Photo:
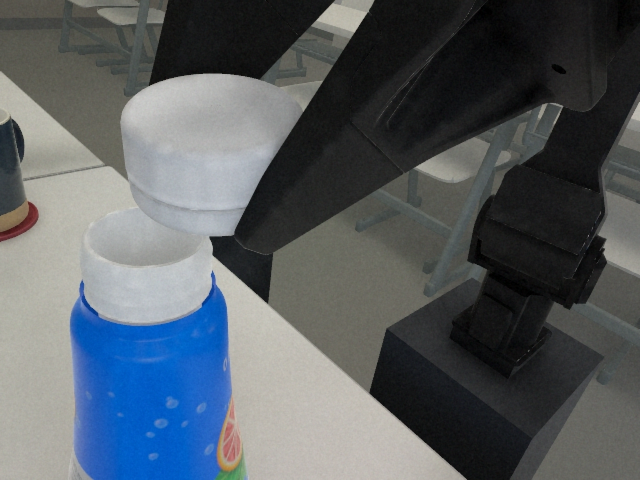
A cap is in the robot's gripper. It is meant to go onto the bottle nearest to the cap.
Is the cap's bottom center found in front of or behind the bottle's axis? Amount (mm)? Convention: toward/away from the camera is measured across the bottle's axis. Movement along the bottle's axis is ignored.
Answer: In front, 8.8 mm
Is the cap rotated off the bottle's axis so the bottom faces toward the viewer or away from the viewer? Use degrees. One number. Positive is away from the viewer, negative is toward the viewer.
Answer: +9
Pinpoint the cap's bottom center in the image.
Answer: [219, 184]
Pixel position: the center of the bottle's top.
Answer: [147, 234]
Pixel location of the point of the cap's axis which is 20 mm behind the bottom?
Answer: [215, 108]
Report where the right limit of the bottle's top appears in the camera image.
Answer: [209, 234]
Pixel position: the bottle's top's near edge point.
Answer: [144, 270]
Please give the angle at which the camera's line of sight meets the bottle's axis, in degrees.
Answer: 58°
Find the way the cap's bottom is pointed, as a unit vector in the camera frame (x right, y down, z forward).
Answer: [-0.08, 0.75, 0.66]
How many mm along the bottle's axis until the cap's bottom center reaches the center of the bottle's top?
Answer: 19.9 mm
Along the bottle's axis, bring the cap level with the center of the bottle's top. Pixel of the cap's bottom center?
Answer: [217, 251]
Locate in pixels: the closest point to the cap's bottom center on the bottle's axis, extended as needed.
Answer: [143, 167]
